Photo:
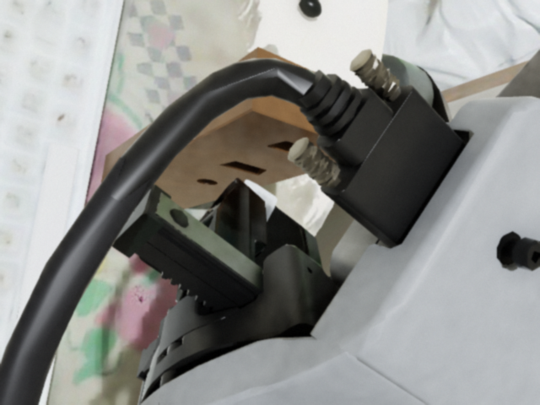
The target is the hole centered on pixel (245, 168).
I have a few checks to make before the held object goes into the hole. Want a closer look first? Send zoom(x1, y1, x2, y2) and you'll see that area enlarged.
zoom(180, 110, 350, 280)
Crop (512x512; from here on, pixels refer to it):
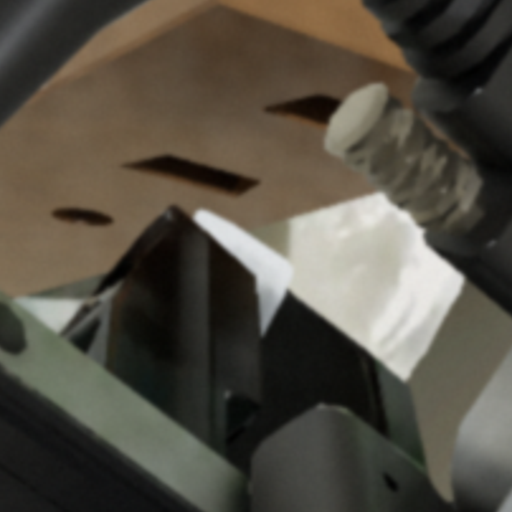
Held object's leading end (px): (254,235)
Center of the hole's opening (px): (197,175)
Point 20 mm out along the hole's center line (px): (183,308)
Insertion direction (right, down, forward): [0.09, -0.97, 0.23]
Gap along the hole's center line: 11.1 mm
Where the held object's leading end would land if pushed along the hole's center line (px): (261,158)
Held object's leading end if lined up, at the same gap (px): (189,248)
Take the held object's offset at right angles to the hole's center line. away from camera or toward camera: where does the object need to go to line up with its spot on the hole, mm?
away from camera, 11.3 mm
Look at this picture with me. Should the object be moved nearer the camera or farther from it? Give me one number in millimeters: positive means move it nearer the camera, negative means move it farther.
-11.3 mm
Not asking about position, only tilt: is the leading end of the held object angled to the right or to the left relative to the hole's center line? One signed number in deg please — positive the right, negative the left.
+19
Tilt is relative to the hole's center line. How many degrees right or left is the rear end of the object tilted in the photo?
19° left.
